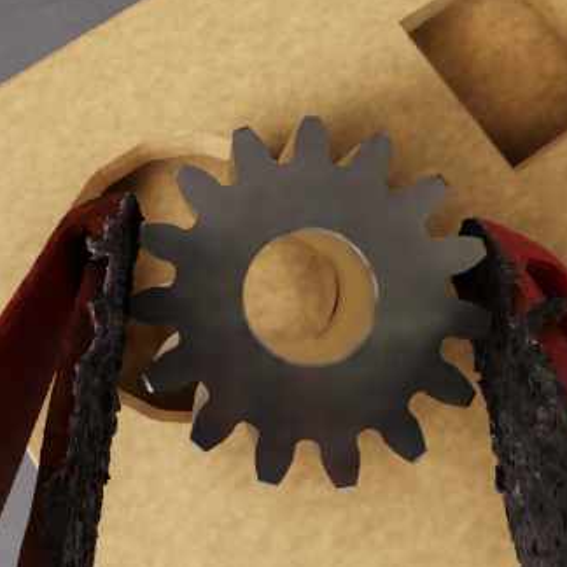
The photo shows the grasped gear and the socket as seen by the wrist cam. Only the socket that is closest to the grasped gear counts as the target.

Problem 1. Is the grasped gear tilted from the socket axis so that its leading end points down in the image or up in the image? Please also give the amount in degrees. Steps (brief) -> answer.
Leading end at (287, 290)
20 mm back along its center line: (304, 294)
If it were straight, that would be at (308, 282)
The difference has a component of 11.6 px down in the image
At about 8.36 px/mm, that's 11.6 / 8.36 = 1.4 mm
Its back end leans asin(1.4 / 20) = 4° that way, so its leading end points up in the image
So: up, 4 degrees
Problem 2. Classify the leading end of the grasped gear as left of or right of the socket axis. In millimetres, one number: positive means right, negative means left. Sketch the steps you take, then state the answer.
Leading end at (287, 290), socket at (193, 272)
Gap along the axis ≈ 5.6 mm
Pushed straight in, it lands at (282, 291)
Its miss has a component of 88.6 px right
Scale that way ≈ 6.39 px/mm
Offset = 88.6 / 6.39 = 13.9 mm
So: 13.9
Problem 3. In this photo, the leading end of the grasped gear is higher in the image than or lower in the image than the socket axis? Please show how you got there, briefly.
Leading end at (287, 290), socket at (193, 272)
Gap along the axis ≈ 5.6 mm
Pushed straight in, it lands at (282, 291)
Its miss has a component of 19.5 px down in the image
Scale that way ≈ 6.52 px/mm
Offset = 19.5 / 6.52 = 3.0 mm
So: lower
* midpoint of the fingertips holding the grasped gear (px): (295, 247)
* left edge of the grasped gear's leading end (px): (144, 289)
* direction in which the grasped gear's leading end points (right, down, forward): [0.02, 0.19, 0.98]
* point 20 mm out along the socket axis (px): (194, 261)
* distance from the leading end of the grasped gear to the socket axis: 14.2 mm
